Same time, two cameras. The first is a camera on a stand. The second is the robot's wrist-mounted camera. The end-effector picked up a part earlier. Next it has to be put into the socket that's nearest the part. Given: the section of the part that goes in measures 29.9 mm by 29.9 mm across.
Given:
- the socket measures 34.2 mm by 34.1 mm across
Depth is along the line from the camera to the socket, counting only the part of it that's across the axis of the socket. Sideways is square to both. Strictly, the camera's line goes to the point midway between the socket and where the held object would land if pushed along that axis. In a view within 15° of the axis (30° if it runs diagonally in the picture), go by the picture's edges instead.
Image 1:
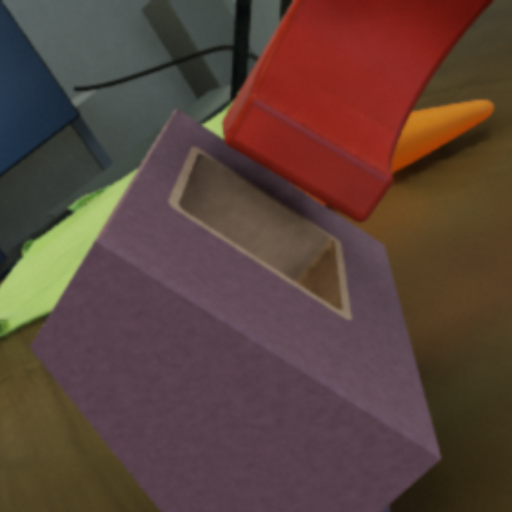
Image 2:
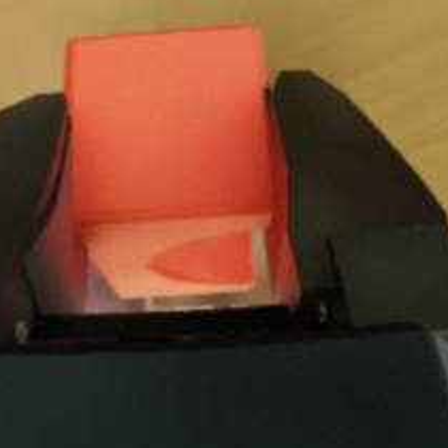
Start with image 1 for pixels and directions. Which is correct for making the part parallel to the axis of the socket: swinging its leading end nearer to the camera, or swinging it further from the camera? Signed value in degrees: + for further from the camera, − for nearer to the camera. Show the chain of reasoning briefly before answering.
If it were straight, the part would be seen about 76° from end-on
It's seen about 85° from end-on
Its rear end leans 85 - 76 = 9° further from the camera, so its leading end points nearer to the camera
Final answer: 9
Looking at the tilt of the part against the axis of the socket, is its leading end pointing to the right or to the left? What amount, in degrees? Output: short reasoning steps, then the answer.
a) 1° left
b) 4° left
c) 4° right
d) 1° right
Leading end at (285, 171)
30 mm back along its center line: (379, 25)
If it were straight, that would be at (389, 31)
The difference has a component of 11.9 px to the left
At about 5.62 px/mm, that's 11.9 / 5.62 = 2.1 mm
Its rear end leans asin(2.1 / 30) = 4° that way, so its leading end points to the right
Final answer: c
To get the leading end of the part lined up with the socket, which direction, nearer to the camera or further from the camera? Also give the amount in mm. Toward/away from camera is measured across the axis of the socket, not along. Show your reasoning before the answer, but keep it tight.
Image 1: leading end at (285, 171), socket at (264, 225)
Image 2: leading end at (181, 230), socket at (221, 236)
Let g be the gap along the axis, d the offset away from image 1's camera, and s the offset to the right in image 1
s ≈ -2.9 mm
In image 1 it looks 10.6 mm out along the axis: 0.95 g + 0.3 d = 10.6
In image 2 it looks -8.7 mm across the axis (right is positive): -0.95 d - 0.33 s = -8.7
Solving: g = 7.9 mm, d = 10.2 mm
Final answer: nearer, 10.2 mm
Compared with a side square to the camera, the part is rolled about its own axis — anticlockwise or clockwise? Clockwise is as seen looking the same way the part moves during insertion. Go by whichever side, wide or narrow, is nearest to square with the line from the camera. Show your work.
Across its leading end, its midline runs from (220, 133) to (350, 209)
Square to the camera, that would run from (221, 132) to (351, 212)
So it's rolled about 10° anticlockwise
Final answer: anticlockwise
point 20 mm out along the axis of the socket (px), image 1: (332, 136)
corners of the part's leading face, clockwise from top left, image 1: (219, 124), (338, 195), (364, 227), (221, 143)
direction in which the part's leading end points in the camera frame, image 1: [-0.48, 0.79, 0.39]
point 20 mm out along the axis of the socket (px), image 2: (236, 207)
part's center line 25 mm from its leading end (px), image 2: (175, 194)
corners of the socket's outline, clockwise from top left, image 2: (149, 171), (283, 172), (296, 303), (152, 307)
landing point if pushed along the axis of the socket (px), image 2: (178, 241)
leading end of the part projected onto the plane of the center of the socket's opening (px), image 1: (261, 203)
